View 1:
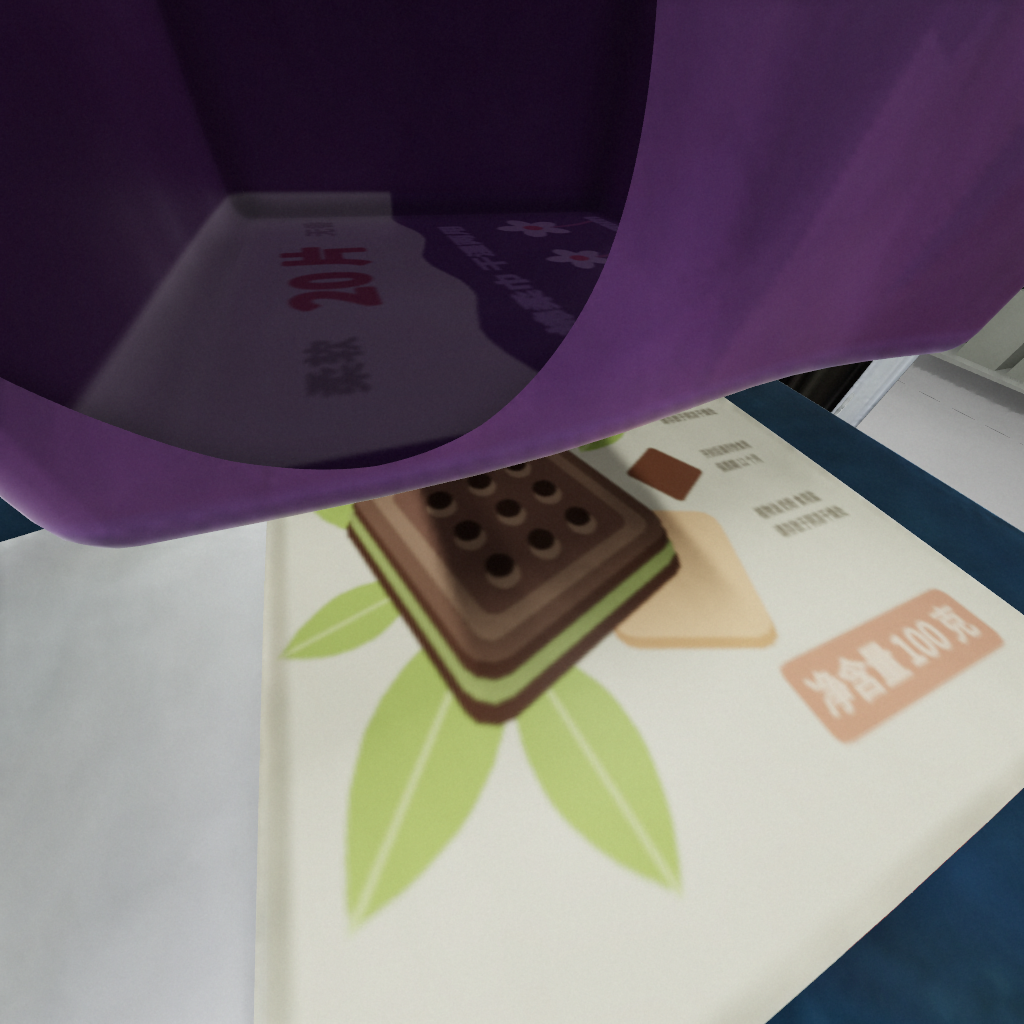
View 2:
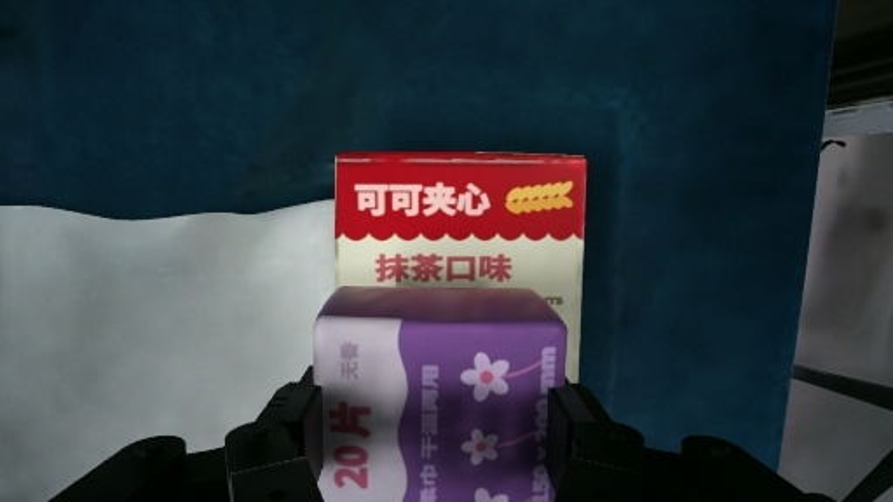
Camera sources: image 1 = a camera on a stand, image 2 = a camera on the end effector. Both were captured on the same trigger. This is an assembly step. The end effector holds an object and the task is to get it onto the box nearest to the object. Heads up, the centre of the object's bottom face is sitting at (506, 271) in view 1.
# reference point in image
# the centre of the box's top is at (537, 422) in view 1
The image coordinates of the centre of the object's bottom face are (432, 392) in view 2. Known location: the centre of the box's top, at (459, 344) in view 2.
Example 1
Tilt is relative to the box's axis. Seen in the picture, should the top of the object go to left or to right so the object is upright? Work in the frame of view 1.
right
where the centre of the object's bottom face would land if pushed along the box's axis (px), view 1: (496, 453)
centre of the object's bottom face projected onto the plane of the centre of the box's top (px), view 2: (431, 361)

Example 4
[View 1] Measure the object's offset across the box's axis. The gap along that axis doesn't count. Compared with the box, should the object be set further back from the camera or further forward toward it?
Further back
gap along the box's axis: 2.96 cm
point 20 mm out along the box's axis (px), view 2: (463, 362)
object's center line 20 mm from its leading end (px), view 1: (514, 16)
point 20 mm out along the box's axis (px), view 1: (551, 321)

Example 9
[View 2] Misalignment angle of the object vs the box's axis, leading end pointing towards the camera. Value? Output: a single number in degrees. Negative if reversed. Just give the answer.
-1

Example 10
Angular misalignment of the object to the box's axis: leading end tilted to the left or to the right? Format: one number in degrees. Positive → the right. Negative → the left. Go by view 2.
1

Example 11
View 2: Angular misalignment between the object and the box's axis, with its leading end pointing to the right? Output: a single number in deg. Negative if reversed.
1

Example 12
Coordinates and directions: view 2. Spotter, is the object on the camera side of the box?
No

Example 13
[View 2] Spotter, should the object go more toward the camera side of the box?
Yes
